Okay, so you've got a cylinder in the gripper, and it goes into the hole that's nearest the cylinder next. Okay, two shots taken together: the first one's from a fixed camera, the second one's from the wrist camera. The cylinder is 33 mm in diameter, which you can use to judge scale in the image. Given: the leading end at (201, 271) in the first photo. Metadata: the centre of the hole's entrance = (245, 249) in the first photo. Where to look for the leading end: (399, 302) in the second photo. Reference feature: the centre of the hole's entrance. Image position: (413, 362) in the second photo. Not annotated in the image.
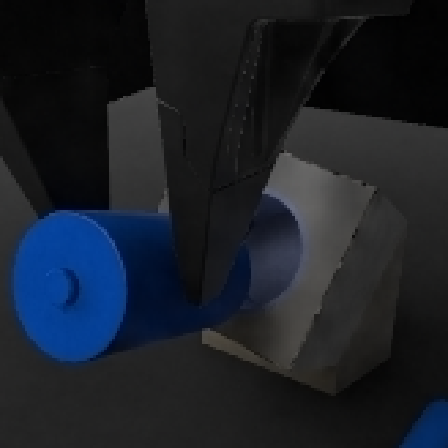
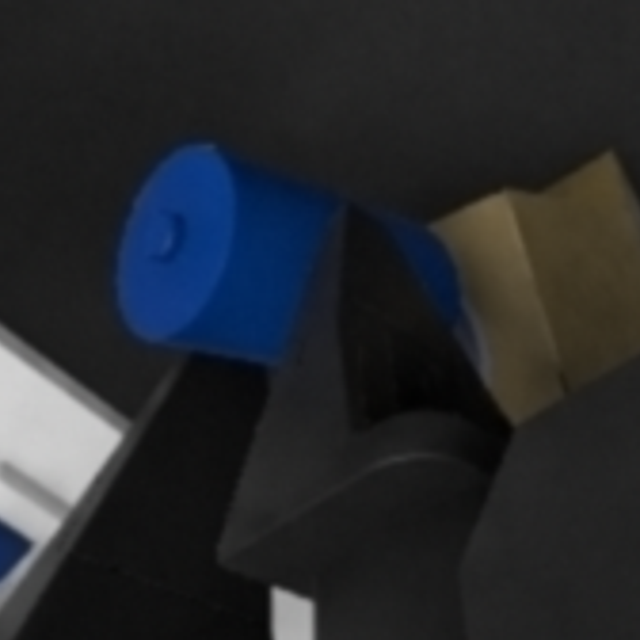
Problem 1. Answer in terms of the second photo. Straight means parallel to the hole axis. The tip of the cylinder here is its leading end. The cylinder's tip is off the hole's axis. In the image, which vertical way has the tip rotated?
Down

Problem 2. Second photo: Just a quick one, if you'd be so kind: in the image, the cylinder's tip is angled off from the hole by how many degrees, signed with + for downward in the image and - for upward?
+10°

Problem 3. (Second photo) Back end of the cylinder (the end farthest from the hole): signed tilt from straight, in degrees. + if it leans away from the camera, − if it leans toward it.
2°

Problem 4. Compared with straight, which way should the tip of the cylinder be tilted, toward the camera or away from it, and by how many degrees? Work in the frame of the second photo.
Away from the camera, 2°

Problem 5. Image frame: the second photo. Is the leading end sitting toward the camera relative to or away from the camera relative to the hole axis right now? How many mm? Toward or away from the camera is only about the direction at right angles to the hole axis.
3 mm toward

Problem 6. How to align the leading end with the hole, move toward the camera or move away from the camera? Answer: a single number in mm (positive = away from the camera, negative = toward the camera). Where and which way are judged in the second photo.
3

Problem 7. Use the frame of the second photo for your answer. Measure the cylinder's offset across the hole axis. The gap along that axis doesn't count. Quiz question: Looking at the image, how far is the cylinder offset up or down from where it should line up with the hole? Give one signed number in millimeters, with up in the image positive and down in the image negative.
+12 mm

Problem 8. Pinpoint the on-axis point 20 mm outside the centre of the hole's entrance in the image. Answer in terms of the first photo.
(218, 241)

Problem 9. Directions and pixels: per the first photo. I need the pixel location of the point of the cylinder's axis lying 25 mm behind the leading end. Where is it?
(152, 277)

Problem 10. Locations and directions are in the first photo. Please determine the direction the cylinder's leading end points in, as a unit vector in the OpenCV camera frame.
[0.50, -0.08, 0.86]

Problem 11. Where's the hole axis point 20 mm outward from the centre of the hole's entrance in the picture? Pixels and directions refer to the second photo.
(350, 366)

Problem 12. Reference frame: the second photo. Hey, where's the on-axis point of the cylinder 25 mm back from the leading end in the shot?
(312, 277)

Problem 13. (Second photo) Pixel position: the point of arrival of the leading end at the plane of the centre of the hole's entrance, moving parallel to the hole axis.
(423, 302)

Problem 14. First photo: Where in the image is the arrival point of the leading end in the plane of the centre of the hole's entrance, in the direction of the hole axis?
(213, 274)

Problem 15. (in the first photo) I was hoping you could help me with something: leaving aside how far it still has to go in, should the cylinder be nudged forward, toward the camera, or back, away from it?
forward

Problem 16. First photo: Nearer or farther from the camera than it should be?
farther
